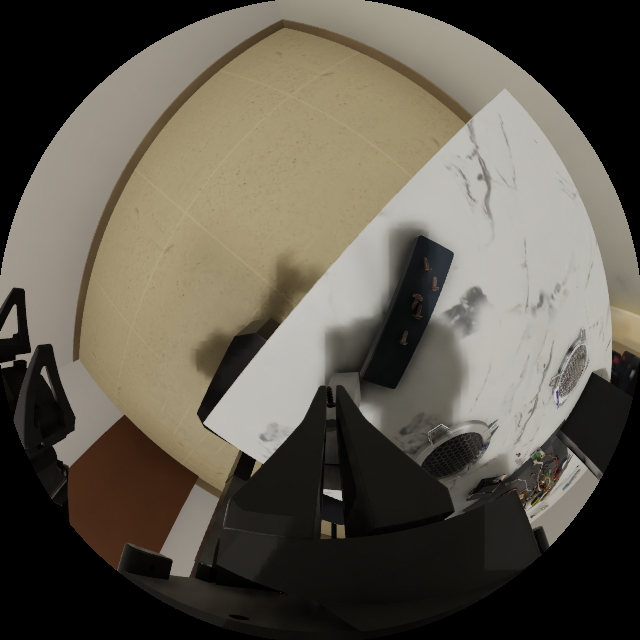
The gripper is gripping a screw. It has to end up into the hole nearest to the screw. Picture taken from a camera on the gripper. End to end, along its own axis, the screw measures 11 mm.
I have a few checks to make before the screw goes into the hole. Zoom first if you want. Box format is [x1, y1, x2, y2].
[300, 380, 410, 490]
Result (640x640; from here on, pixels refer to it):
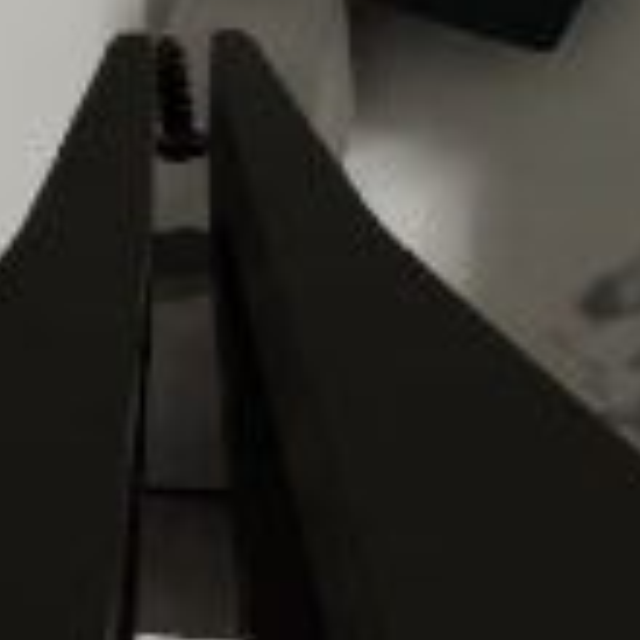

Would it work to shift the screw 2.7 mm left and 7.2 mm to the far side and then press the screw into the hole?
No. Tilt the screw's rear end 20° to the near side, pivoting on its leading end. Then make that move, and guide it straight in.

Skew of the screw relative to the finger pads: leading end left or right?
Right

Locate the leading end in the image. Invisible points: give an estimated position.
(183, 157)

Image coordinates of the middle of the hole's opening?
(171, 263)

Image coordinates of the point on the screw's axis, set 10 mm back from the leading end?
(167, 50)

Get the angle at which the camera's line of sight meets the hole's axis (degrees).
48

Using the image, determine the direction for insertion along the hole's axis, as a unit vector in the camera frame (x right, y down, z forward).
[0.15, 0.96, 0.25]

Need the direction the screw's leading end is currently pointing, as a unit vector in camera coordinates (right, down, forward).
[0.14, 0.99, -0.09]

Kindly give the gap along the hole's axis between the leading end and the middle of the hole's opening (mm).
18.7

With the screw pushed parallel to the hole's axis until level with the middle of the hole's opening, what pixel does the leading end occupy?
(207, 306)

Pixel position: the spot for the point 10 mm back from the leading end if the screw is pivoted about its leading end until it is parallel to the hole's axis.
(168, 65)
